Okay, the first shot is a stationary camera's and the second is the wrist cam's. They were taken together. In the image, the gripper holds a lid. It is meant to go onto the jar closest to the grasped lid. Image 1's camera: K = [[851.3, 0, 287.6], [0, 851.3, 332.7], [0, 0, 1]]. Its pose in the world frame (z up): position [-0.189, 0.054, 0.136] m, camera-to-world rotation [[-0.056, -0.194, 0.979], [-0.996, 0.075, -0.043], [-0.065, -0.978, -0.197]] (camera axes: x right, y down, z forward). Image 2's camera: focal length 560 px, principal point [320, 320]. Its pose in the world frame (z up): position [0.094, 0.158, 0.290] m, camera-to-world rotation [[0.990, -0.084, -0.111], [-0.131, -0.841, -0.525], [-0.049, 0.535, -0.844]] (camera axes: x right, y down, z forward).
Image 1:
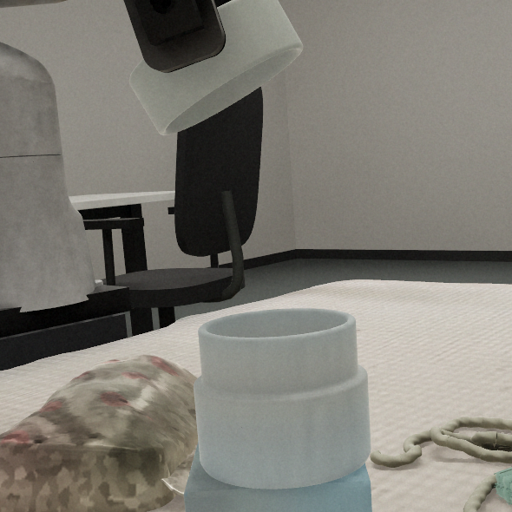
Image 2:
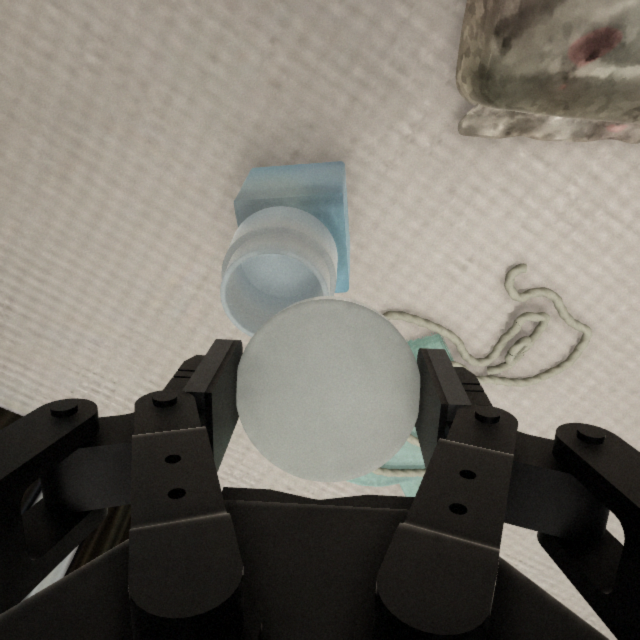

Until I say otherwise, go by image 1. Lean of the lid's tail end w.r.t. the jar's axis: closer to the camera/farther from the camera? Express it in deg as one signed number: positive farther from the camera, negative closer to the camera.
3.3

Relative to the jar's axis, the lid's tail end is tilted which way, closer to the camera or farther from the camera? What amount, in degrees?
3.3° farther

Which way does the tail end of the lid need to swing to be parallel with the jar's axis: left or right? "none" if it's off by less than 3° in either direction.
right

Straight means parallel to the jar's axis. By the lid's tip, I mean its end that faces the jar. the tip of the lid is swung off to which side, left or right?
right

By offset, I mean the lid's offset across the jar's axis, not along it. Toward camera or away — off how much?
26 mm away from the camera.

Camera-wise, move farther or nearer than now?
Nearer

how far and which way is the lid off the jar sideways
8 mm left

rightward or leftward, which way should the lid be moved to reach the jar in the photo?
rightward

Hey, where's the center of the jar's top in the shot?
[276, 321]

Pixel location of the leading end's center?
[232, 92]

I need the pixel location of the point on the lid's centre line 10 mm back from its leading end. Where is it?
[214, 62]

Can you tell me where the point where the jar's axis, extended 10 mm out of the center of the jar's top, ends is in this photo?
[274, 287]

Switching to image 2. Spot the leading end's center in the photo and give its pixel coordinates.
[329, 379]

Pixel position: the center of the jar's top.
[274, 298]

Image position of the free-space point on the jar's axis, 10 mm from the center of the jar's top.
[271, 311]

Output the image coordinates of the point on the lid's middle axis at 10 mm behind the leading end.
[328, 386]

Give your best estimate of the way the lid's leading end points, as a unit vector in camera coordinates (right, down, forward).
[0.05, -0.09, 0.99]

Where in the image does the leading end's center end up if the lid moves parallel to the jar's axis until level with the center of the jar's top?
[335, 276]

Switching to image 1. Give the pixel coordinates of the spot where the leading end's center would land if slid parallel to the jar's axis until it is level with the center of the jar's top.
[248, 308]
